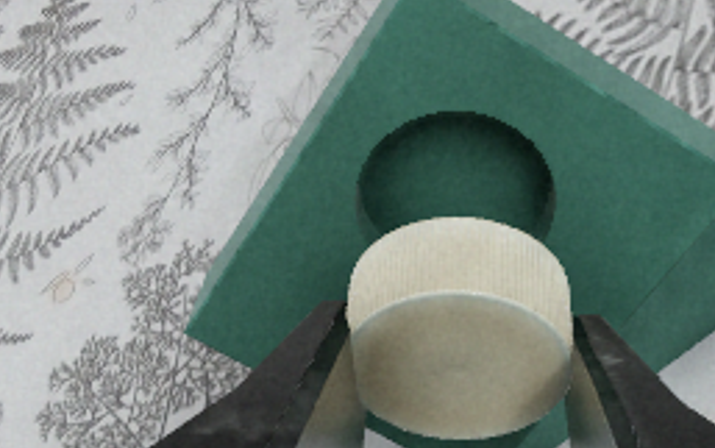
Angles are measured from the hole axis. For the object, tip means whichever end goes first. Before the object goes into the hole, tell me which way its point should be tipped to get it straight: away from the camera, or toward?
Away
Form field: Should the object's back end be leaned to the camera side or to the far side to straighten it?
The back end should be leaned 15° to the camera side.
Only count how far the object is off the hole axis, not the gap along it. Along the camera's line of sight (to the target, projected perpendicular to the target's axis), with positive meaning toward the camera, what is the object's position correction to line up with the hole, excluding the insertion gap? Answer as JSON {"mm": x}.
{"mm": 4.2}
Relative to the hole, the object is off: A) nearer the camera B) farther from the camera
B
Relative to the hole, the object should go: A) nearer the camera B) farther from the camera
A
